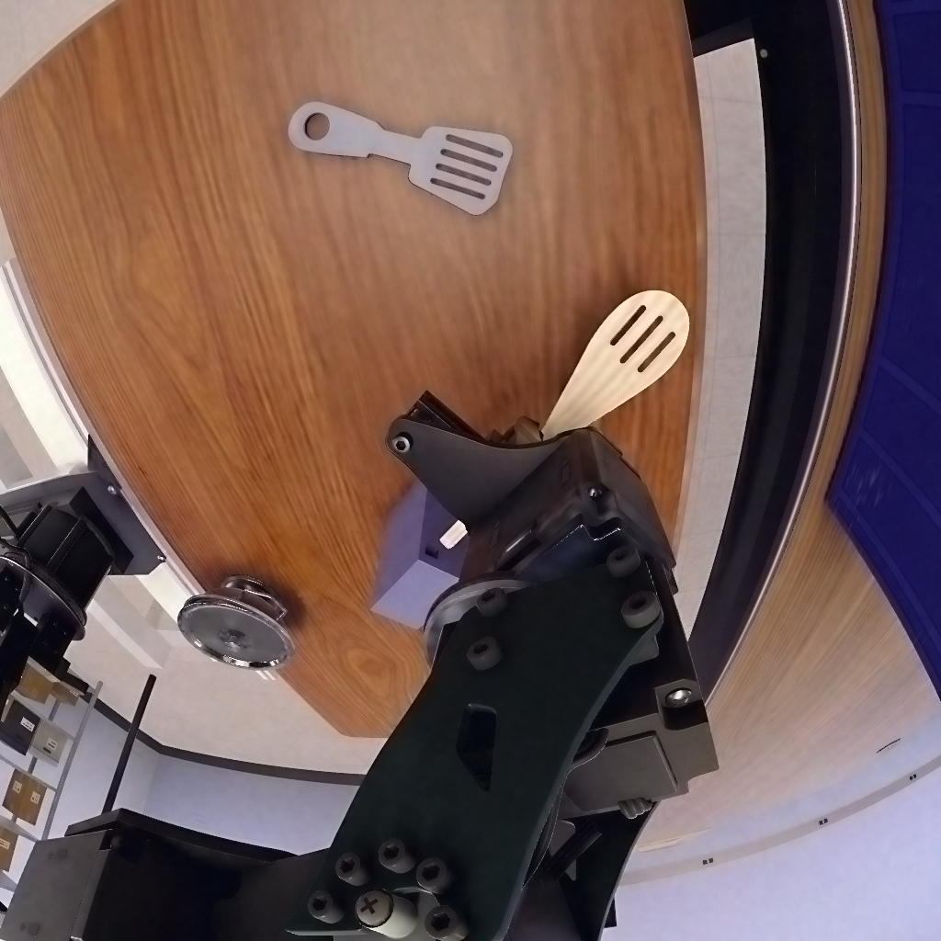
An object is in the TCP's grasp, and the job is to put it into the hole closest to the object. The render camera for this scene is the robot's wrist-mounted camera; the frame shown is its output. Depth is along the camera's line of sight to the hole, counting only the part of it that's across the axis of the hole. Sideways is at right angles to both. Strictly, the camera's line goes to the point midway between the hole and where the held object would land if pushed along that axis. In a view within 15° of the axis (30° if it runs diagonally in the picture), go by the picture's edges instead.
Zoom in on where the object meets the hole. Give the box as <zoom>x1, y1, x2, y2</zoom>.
<zoom>400, 490, 500, 590</zoom>
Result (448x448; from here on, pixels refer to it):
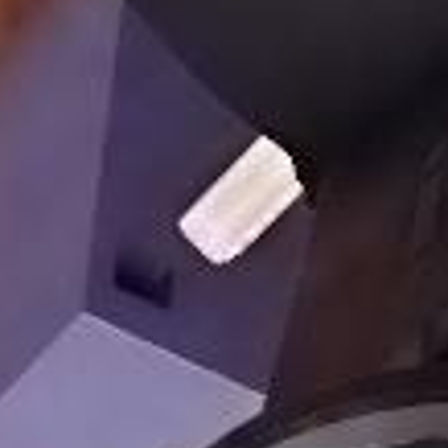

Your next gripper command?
Tilt the object's rear end 5° towards the camera, pivoting on its leading end. Turn it 34° counterclockwise, as seen from its rear end. Move the object 2 mm left. Then guide it straight in.

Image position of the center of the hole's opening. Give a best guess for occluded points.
(144, 274)

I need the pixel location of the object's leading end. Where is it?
(208, 239)

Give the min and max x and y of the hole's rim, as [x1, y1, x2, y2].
[113, 237, 174, 312]

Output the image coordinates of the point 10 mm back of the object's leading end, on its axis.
(265, 179)

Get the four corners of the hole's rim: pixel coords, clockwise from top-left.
(119, 237), (174, 264), (169, 312), (113, 286)

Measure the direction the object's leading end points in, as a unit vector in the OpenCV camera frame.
[-0.61, 0.68, 0.41]

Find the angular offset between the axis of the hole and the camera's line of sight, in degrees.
50°

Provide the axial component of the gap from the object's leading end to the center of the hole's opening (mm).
10 mm

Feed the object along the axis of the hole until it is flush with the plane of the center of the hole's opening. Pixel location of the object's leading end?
(158, 289)
